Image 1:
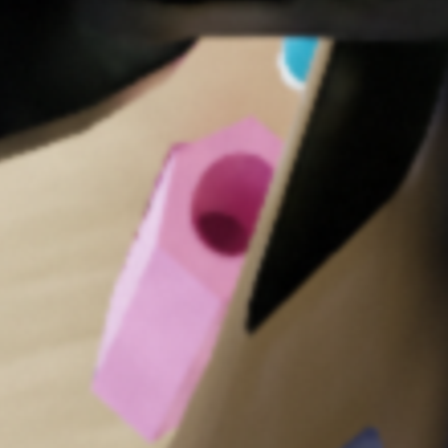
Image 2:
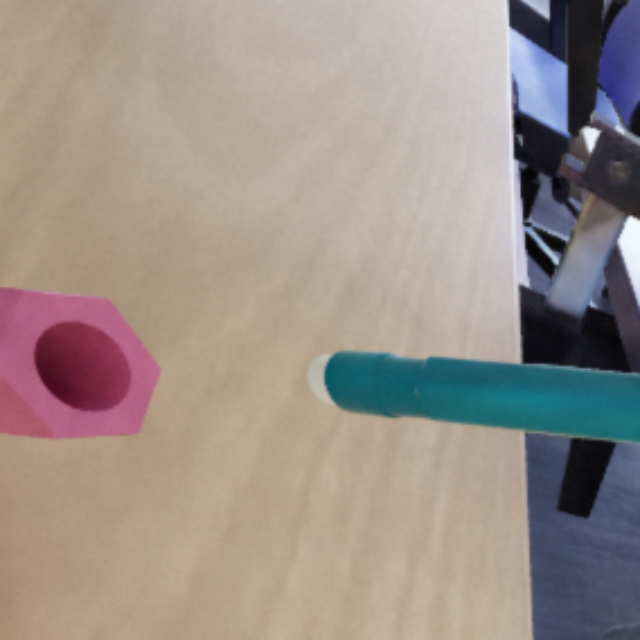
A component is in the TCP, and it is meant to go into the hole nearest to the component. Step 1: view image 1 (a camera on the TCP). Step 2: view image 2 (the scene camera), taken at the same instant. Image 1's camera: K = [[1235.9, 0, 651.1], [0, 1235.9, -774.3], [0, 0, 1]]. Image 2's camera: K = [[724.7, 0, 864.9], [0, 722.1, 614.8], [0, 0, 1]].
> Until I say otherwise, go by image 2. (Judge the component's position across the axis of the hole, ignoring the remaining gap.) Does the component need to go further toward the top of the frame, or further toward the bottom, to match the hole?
Further toward the bottom
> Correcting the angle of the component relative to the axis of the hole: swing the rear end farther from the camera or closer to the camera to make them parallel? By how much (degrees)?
farther, 8 deg
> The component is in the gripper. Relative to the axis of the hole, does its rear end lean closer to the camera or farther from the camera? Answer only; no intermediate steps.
closer
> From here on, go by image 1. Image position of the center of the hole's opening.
[237, 202]
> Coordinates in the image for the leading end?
[303, 63]
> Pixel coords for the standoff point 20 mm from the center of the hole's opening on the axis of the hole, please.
[278, 116]
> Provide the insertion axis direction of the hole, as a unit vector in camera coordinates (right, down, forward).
[-0.39, 0.84, 0.39]
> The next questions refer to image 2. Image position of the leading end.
[326, 379]
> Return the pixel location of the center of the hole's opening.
[85, 367]
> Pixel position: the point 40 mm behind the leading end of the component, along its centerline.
[602, 406]
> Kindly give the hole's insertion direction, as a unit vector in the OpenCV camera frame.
[-0.99, -0.11, 0.03]
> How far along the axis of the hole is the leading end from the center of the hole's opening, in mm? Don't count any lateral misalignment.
34.1 mm
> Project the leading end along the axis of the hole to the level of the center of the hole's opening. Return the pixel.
[81, 355]
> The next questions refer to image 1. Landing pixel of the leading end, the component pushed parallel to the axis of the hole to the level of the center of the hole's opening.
[230, 215]
